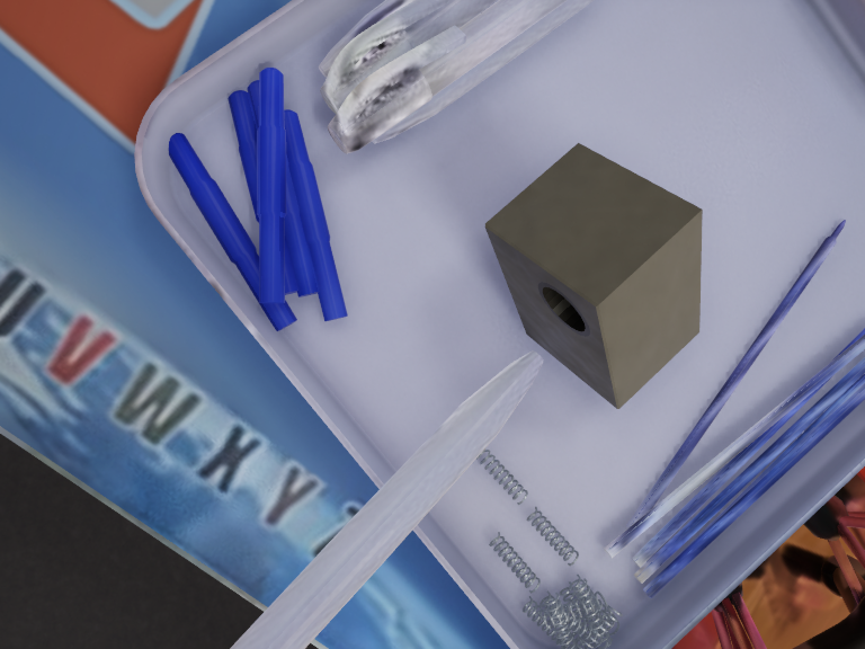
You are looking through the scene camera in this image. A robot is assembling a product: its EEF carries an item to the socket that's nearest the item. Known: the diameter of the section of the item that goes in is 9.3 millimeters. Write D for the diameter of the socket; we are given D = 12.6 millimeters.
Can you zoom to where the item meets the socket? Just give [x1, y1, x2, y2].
[380, 250, 690, 560]
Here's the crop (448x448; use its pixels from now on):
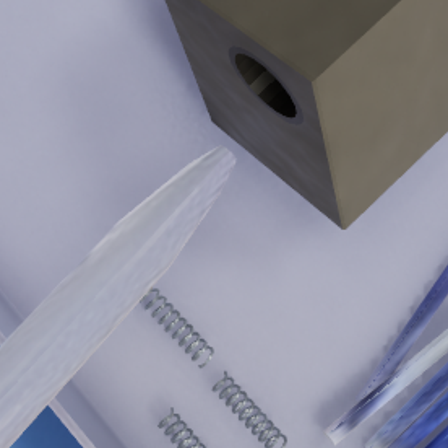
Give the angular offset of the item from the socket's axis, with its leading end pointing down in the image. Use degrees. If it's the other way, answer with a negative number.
-4
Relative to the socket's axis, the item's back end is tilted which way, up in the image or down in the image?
down
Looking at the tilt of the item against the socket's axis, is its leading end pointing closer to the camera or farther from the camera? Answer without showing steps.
farther
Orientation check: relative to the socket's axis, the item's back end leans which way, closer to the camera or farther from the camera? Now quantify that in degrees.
5° closer
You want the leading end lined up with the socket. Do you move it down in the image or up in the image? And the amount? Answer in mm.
3.5 mm up
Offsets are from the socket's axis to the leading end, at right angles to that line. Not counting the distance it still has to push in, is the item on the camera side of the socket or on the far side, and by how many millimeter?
On the camera side, 3.4 mm.
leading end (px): (227, 153)
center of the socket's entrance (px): (265, 85)
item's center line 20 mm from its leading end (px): (134, 255)
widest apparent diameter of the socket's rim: 85 px
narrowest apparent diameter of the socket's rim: 25 px
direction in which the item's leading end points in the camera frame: [0.69, -0.69, 0.23]
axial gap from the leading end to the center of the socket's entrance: 11.9 mm
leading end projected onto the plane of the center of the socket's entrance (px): (286, 98)
